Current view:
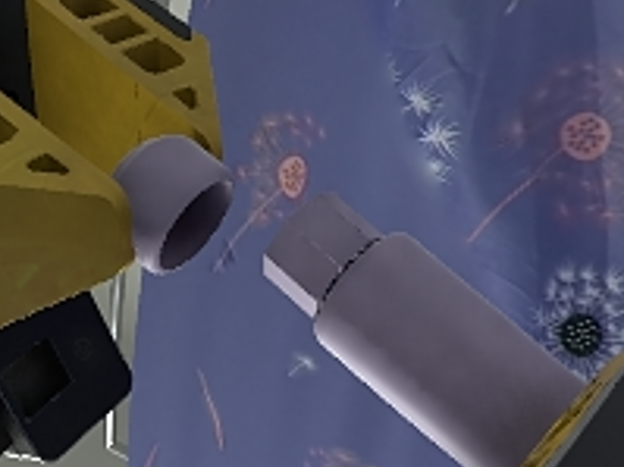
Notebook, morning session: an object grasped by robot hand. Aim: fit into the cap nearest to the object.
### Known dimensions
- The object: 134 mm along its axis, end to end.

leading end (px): (299, 233)
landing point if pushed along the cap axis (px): (226, 177)

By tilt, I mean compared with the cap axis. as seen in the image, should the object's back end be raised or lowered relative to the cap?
it should be raised.

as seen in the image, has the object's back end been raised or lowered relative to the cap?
it's been lowered.
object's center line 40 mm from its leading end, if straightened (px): (501, 385)
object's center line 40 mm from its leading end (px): (491, 399)

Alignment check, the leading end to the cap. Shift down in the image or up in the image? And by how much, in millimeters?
down, 9 mm

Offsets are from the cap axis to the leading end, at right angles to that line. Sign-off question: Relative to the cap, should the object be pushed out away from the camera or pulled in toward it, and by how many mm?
Out away from the camera, 3 mm

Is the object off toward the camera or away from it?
toward

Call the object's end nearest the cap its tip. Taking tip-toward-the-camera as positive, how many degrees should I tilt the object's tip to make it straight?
5 degrees
